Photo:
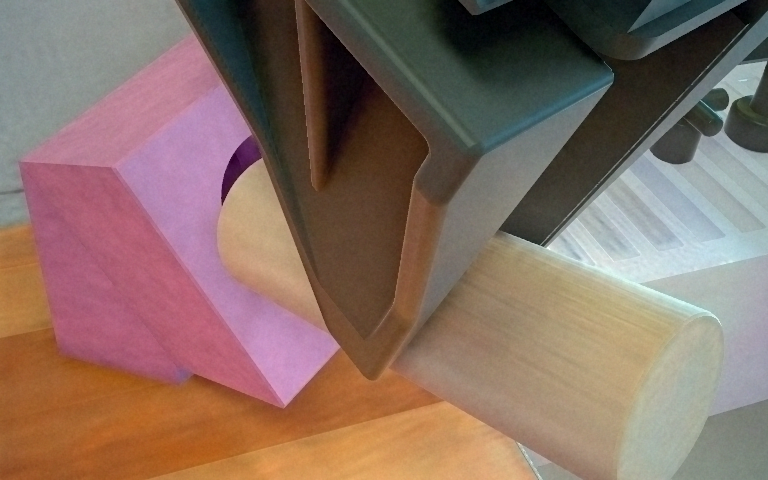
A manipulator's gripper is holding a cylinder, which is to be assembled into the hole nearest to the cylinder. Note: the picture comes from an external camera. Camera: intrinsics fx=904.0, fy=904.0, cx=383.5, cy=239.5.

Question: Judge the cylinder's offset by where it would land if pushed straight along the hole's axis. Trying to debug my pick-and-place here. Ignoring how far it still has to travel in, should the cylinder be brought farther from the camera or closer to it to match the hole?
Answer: Farther
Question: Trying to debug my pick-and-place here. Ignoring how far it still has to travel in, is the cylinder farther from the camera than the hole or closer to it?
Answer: Closer
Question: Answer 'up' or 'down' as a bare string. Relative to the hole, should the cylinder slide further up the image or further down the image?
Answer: up
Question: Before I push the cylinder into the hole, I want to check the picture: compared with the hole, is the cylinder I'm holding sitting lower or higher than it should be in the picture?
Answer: lower
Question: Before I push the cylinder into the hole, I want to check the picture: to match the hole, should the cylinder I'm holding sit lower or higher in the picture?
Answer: higher
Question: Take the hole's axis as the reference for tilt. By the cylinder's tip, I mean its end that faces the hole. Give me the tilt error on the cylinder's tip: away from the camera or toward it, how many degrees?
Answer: Toward the camera, 7°
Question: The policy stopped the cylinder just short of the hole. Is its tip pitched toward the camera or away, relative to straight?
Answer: Its tip is pitched toward the camera.
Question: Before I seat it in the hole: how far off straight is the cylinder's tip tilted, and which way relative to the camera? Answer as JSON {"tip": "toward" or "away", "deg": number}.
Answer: {"tip": "toward", "deg": 7}
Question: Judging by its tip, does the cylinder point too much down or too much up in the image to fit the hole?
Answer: up
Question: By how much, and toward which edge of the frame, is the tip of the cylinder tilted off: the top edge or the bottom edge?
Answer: 13° toward the top edge
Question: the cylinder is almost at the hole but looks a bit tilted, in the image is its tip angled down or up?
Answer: its tip is angled up.
